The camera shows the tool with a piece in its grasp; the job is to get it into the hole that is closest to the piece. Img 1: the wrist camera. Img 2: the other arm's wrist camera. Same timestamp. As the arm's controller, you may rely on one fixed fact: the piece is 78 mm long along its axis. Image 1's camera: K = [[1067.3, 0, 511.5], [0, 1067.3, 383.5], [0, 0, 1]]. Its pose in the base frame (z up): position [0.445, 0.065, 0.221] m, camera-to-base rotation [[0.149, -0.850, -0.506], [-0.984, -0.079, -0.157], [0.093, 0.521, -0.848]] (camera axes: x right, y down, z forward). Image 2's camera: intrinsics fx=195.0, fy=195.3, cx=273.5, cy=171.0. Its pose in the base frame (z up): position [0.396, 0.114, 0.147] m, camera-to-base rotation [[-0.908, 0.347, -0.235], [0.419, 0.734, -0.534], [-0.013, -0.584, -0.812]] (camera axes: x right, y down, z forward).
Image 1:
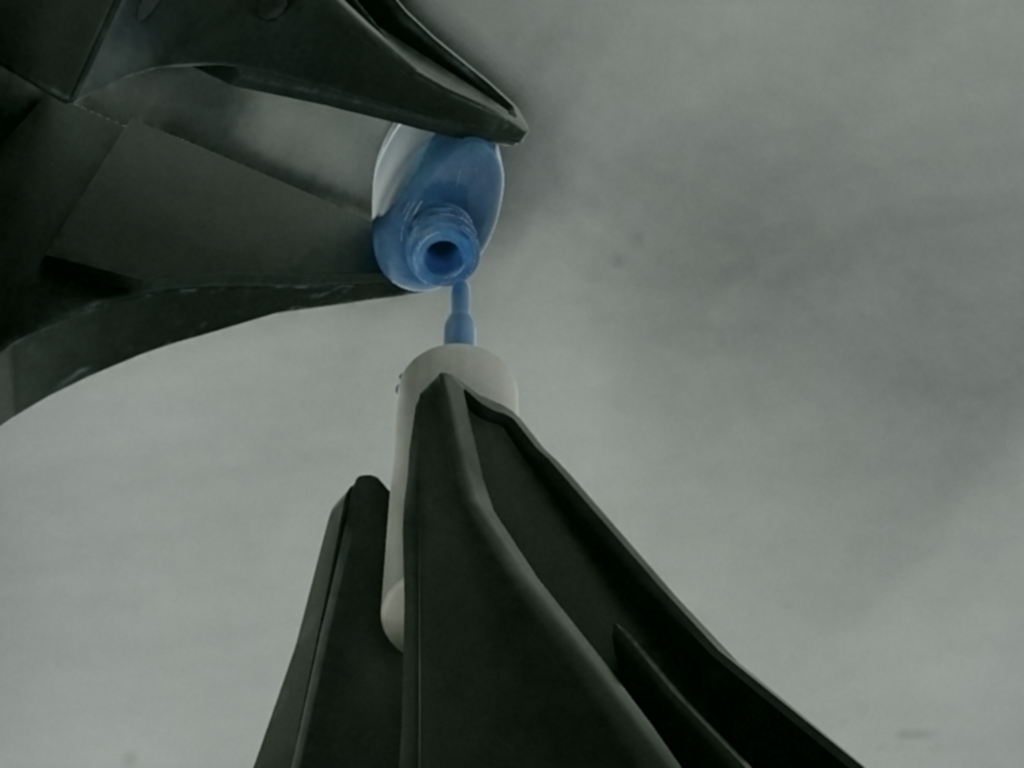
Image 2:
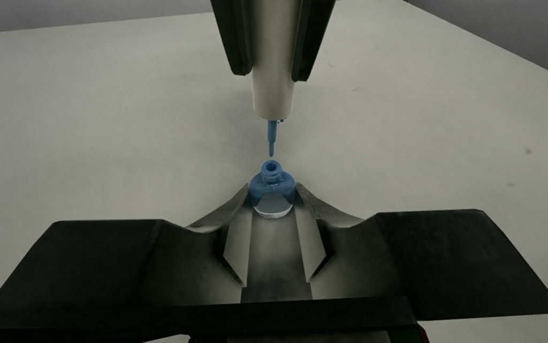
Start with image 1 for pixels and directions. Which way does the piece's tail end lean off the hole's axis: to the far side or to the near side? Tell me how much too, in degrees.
Far side, 0.3°
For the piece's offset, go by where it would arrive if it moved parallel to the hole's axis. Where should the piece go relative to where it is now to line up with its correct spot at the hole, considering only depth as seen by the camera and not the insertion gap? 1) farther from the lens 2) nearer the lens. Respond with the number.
2
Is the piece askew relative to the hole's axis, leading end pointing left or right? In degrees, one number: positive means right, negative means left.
3.8
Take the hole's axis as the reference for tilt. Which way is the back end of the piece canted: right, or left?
It's canted left.
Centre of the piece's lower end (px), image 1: (461, 282)
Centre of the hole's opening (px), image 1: (443, 258)
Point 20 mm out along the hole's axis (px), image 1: (448, 313)
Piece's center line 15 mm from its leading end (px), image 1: (459, 326)
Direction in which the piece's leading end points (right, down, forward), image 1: [-0.03, -0.53, 0.85]
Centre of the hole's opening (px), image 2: (271, 166)
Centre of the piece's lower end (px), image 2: (271, 156)
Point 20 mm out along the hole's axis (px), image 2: (270, 142)
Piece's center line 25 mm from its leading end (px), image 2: (272, 123)
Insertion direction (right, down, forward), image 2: [0.01, 0.58, 0.81]
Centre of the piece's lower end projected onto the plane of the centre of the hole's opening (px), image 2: (271, 162)
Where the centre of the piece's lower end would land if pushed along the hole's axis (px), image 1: (459, 267)
